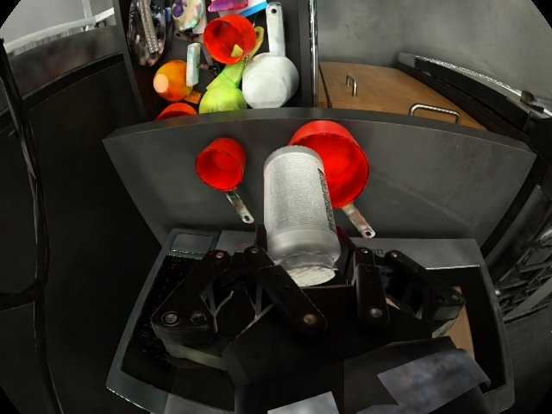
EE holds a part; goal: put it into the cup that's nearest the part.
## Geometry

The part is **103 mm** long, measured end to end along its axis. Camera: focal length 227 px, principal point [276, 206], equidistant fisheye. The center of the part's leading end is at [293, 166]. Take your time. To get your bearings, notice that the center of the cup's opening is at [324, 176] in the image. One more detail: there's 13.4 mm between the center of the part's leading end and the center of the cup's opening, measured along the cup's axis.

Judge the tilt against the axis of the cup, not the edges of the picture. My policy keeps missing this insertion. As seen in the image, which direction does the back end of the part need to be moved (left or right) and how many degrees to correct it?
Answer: Left, 8 degrees

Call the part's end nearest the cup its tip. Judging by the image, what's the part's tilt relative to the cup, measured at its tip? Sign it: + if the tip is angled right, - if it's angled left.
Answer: -8°

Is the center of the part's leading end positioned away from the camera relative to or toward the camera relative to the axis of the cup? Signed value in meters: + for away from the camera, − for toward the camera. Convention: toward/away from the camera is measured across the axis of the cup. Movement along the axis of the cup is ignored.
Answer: -0.0196

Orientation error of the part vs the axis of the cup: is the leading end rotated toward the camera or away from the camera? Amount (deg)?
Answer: toward, 11°

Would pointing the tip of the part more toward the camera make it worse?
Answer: Yes
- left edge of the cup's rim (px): [279, 174]
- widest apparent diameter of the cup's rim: 87 px
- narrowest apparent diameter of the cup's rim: 73 px
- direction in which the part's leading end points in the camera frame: [-0.03, -0.81, 0.59]
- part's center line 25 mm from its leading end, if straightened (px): [291, 183]
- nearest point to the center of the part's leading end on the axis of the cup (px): [324, 184]
